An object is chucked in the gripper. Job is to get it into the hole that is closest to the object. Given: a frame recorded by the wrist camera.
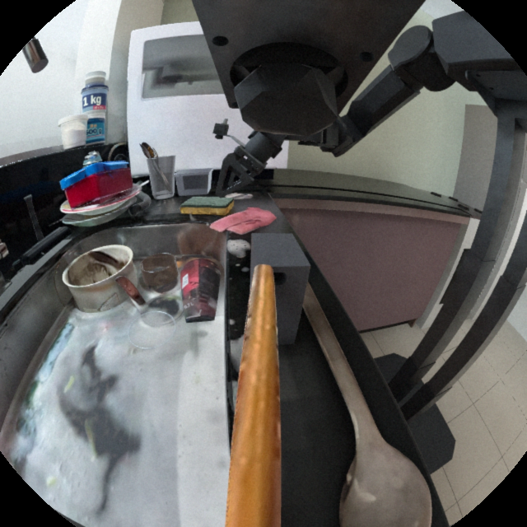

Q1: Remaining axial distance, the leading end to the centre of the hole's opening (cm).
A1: 0.5 cm

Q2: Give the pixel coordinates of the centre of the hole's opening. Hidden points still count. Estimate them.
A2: [275, 278]

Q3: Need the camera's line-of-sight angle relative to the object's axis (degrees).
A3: 37 degrees

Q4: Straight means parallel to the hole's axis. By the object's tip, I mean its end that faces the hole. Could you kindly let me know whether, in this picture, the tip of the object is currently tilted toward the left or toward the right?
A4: The tip is tilted toward the right.

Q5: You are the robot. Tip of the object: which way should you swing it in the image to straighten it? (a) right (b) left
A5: b

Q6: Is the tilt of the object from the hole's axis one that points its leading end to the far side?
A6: no

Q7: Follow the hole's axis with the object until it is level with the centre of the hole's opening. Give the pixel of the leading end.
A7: [262, 265]

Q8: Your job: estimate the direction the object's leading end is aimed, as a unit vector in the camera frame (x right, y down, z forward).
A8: [0.02, -0.58, 0.82]

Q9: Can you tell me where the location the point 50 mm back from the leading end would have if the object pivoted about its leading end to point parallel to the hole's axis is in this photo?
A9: [277, 333]

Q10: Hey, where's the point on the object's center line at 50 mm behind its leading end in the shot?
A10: [260, 340]

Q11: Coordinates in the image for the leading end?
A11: [263, 269]

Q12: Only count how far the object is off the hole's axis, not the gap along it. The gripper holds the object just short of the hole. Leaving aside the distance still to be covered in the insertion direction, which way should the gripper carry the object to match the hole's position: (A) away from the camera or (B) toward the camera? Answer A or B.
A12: A
